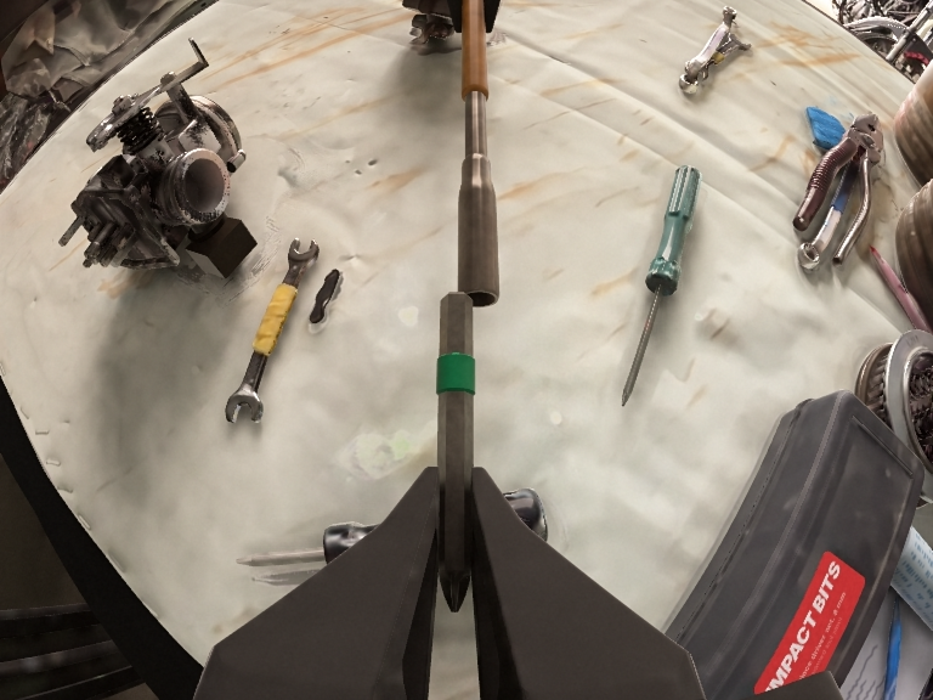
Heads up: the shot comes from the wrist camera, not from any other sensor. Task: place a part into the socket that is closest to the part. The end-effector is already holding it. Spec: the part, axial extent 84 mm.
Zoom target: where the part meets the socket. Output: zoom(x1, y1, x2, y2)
zoom(390, 250, 550, 410)
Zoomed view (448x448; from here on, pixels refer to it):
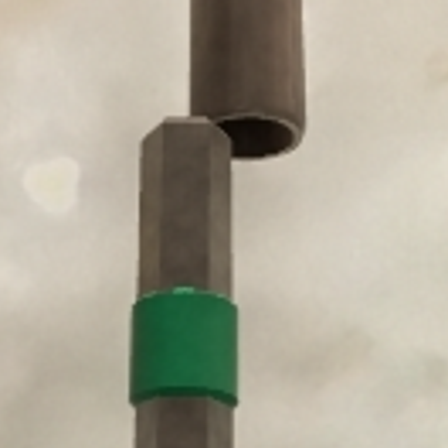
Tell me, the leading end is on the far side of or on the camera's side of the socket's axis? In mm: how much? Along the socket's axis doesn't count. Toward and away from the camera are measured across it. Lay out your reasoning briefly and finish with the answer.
Leading end at (186, 133), socket at (247, 138)
Gap along the axis ≈ 1.1 mm
Pushed straight in, it lands at (186, 123)
Its miss has a component of 14.6 px towards the camera
Scale that way ≈ 4.24 px/mm
Offset = 14.6 / 4.24 = 3.4 mm
So: camera's side, 3.4 mm
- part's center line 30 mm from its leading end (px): (183, 423)
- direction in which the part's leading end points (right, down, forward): [0.00, -0.93, 0.37]
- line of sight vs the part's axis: 62°
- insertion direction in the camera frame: [0.00, -0.94, 0.33]
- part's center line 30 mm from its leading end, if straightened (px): (184, 426)
